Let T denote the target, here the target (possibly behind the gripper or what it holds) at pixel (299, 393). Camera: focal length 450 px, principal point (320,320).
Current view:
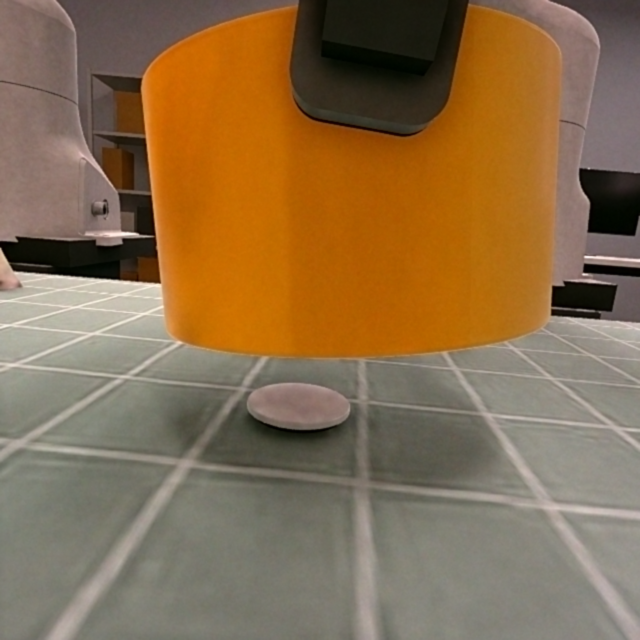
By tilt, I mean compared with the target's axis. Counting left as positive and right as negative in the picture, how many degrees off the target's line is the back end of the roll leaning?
7°

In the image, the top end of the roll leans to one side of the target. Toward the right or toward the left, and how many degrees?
Toward the left, 7°

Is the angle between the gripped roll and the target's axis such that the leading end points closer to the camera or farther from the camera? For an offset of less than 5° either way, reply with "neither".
neither

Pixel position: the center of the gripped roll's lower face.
(351,314)

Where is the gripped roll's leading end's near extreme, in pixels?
(362,360)

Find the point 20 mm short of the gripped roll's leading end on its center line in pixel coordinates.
(349,238)

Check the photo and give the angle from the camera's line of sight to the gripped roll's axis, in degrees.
81

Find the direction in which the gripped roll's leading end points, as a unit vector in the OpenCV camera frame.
[0.04, 0.98, 0.17]

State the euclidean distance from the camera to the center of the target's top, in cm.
12.8 cm

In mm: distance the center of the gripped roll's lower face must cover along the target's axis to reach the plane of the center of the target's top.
24.0 mm

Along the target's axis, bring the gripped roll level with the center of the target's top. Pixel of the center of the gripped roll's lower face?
(344,399)

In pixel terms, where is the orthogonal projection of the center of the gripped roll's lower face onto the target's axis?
(305,310)
